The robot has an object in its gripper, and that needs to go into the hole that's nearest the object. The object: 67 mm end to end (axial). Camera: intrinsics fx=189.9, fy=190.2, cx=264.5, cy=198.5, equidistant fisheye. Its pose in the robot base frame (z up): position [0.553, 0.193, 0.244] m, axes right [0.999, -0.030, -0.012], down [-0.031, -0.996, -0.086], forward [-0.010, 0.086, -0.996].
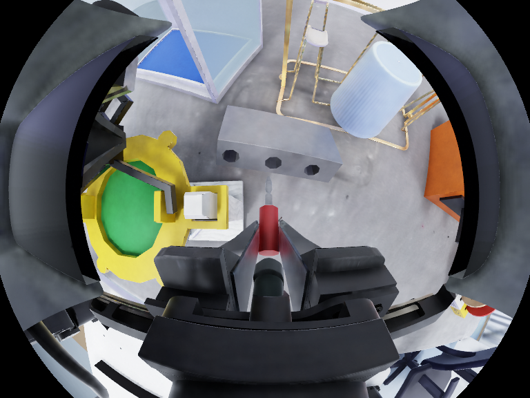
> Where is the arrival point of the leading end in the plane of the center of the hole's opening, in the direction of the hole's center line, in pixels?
(268, 161)
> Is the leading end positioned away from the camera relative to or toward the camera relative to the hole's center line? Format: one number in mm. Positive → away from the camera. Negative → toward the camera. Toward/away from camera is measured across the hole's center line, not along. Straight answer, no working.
-1.7
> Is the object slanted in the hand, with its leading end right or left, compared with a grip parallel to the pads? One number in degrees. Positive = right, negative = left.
0
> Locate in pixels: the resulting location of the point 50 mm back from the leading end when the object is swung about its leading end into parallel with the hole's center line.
(269, 230)
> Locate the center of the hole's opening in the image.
(273, 162)
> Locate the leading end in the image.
(268, 177)
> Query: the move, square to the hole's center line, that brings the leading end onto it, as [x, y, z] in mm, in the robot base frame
[4.8, -0.8, -1.3]
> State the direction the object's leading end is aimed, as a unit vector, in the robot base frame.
[0.03, 0.88, -0.47]
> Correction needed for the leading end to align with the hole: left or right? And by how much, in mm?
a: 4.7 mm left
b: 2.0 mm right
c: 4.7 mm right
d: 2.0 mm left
c
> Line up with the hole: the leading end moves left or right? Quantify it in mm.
right, 4.7 mm
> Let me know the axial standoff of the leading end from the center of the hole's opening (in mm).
18.4 mm
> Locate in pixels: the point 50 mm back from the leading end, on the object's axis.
(268, 230)
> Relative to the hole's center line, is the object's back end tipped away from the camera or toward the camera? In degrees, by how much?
away, 1 degree
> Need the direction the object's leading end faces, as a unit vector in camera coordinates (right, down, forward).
[0.01, -0.84, 0.55]
